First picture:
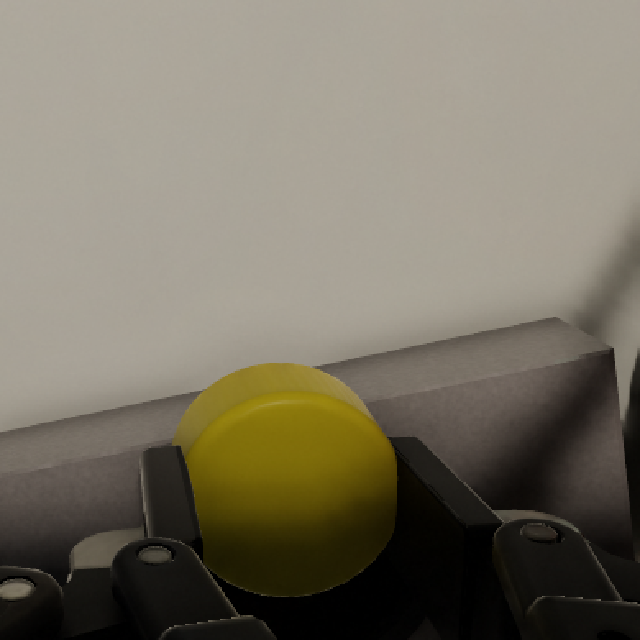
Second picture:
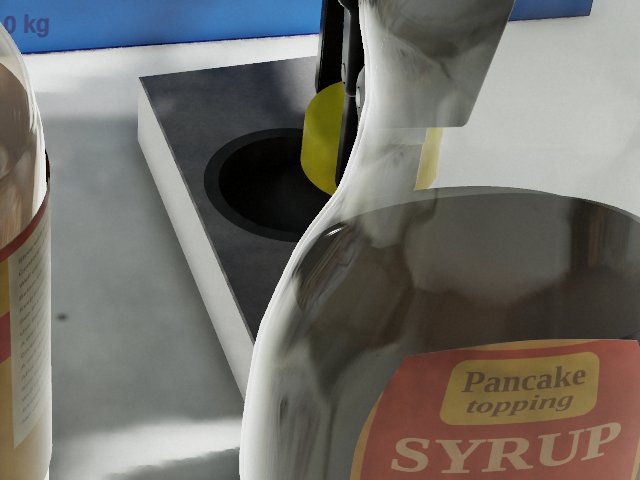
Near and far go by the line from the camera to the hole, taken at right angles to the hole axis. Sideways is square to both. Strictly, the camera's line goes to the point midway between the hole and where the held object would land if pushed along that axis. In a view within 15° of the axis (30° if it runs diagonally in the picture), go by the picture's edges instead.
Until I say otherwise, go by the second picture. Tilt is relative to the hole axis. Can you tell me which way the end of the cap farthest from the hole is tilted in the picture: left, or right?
Left
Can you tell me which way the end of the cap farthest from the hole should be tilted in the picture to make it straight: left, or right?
Right
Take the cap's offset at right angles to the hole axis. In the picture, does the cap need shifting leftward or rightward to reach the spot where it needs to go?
It needs shifting leftward.
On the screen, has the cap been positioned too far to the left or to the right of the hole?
It has been positioned too far to the right.
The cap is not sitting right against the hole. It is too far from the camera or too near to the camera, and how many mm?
Too far from the camera, by 12.1 mm.
